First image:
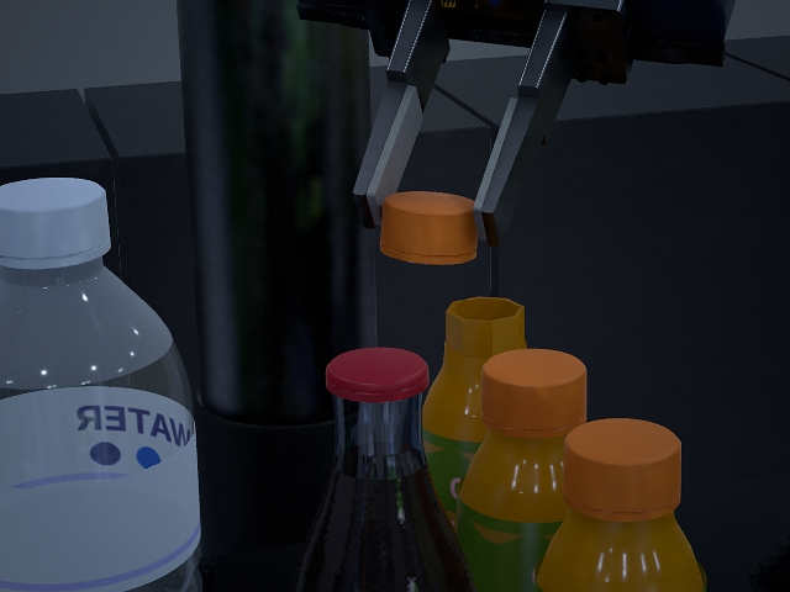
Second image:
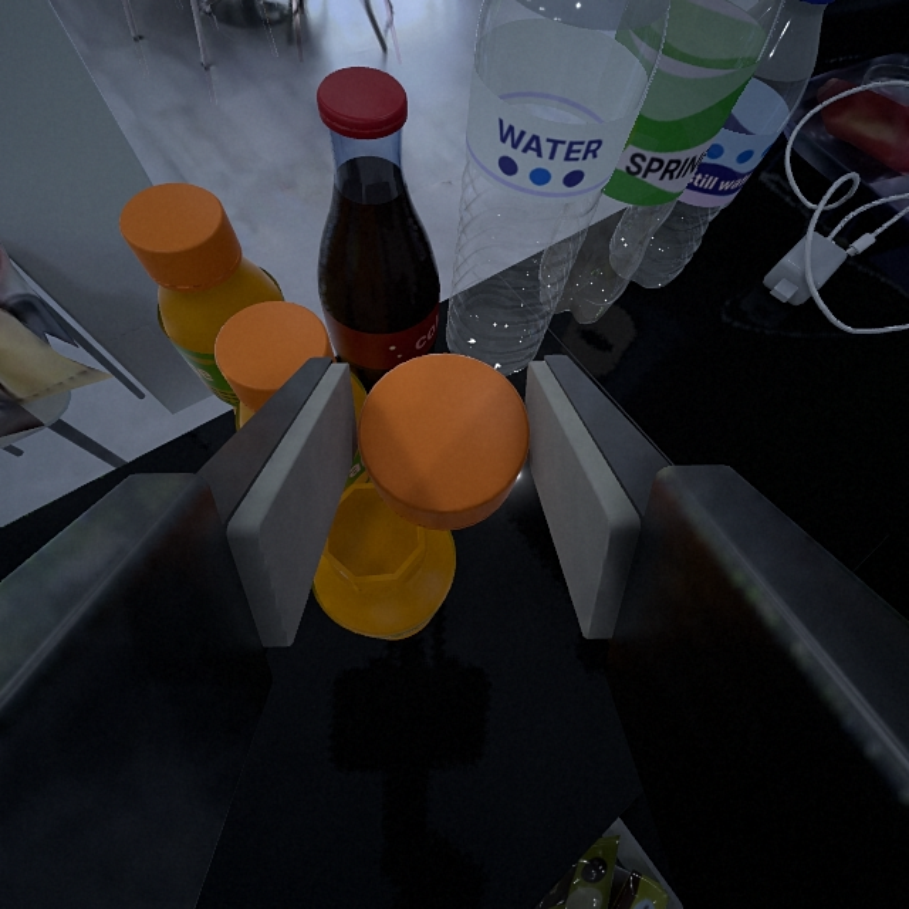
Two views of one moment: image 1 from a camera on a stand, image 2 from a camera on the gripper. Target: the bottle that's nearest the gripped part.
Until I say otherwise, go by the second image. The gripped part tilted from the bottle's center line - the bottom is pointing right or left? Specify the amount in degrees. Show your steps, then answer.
Bottom at [444, 457]
10 mm back along its center line: [444, 441]
If it were straight, that would be at [447, 437]
The difference has a component of 3.4 px left
At about 5.01 px/mm, that's 3.4 / 5.01 = 0.7 mm
Its upper end leans asin(0.7 / 10) = 4° that way, so its bottom points right
Final answer: 4 deg right
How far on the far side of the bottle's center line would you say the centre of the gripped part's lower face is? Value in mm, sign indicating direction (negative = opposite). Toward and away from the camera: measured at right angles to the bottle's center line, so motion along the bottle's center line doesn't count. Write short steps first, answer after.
The second image: bottom at [444, 457], bottle at [373, 530]
The first image: bottom at [428, 253], bottle at [485, 309]
Let g be the gap along the axis, d the offset away from the second image's camera, and s the offset to the right in the second image
s ≈ 17.2 mm
In the second image it looks 9.7 mm out along the axis: 0.25 g + 0.93 d - 0.29 s = 9.7
In the first image it looks 18.8 mm out along the axis: 0.95 g - 0.32 d + 0.07 s = 18.8
Solving: g = 21.9 mm, d = 9.9 mm
Final answer: +9.9
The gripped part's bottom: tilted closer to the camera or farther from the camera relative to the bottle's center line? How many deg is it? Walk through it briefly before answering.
If it were straight, the gripped part would be seen about 23° from end-on
It's seen about 18° from end-on
Its upper end leans 23 - 18 = 5° closer to the camera, so its bottom points farther from the camera
Final answer: 5 deg farther
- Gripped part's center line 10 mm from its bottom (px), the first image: [430, 224]
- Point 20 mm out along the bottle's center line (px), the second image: [366, 507]
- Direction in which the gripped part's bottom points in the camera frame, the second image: [-0.02, 0.32, 0.95]
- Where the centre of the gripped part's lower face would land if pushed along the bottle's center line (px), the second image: [439, 489]
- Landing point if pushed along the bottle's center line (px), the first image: [429, 315]
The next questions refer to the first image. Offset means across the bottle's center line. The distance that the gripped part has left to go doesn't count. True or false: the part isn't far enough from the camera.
True
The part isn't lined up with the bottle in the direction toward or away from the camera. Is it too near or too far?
Too near
